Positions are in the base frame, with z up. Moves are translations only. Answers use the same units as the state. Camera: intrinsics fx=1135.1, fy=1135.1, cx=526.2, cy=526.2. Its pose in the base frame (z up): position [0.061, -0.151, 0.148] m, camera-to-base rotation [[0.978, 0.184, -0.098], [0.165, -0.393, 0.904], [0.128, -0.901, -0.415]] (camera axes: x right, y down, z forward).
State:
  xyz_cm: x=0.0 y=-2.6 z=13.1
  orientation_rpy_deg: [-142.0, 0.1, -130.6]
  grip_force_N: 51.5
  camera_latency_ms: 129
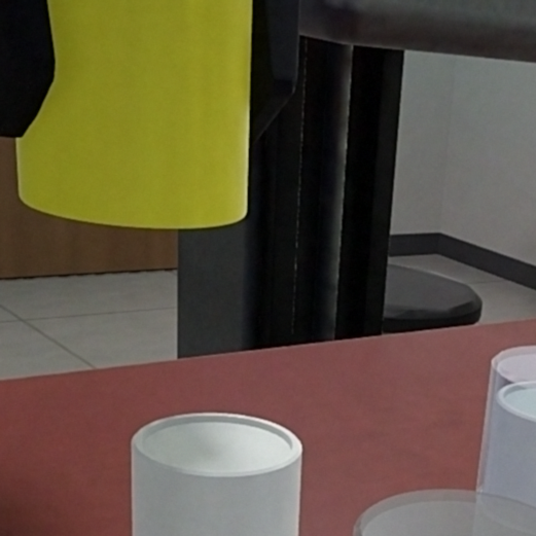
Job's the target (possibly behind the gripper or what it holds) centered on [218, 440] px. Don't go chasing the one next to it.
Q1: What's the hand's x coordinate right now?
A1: 0.0
